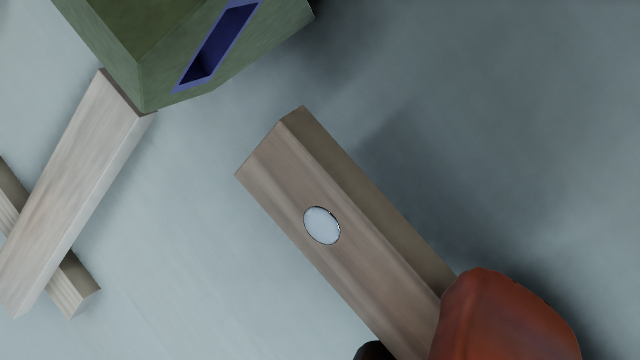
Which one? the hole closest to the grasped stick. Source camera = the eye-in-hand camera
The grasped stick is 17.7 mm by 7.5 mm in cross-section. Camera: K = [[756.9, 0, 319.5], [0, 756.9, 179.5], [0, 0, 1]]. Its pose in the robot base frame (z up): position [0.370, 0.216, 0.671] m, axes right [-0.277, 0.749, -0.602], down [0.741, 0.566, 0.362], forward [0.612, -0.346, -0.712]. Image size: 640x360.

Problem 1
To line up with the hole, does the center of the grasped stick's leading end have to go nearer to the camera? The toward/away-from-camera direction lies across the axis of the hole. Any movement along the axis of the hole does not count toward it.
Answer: Yes
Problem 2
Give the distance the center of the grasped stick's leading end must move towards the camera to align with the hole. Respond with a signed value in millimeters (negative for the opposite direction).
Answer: 6.4
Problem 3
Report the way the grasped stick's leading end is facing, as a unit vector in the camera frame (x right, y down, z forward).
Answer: [-0.67, -0.75, 0.05]
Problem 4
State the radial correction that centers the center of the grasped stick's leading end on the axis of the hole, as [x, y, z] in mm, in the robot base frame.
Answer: [-7.1, 2.1, 1.7]
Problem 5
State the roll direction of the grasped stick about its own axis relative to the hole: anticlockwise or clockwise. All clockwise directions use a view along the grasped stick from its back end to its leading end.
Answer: Anticlockwise
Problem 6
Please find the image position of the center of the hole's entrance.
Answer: (217, 44)
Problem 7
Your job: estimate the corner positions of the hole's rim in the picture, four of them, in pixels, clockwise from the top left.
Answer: (226, 9), (259, 1), (210, 75), (177, 85)
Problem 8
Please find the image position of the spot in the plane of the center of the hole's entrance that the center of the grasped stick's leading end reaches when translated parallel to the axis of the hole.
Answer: (208, 70)
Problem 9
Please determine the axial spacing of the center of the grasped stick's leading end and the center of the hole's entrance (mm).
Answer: 16.8 mm
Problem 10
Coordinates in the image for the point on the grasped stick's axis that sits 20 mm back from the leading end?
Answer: (342, 224)
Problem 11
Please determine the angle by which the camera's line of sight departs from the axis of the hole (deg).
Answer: 68°
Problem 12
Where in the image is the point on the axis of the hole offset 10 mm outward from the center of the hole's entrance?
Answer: (253, 87)
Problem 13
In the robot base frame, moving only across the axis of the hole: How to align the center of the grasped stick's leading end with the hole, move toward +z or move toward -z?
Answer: +z
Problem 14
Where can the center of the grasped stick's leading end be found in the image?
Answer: (266, 139)
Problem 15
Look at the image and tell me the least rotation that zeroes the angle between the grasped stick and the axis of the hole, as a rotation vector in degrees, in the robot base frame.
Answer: [5, -2, 3]
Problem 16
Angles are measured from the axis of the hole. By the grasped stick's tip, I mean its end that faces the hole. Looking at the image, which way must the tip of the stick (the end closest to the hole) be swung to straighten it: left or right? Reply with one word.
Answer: right
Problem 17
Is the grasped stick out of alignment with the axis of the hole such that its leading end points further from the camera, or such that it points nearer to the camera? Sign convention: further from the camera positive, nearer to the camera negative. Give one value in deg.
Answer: -6
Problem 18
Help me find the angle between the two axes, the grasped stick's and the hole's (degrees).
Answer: 6°
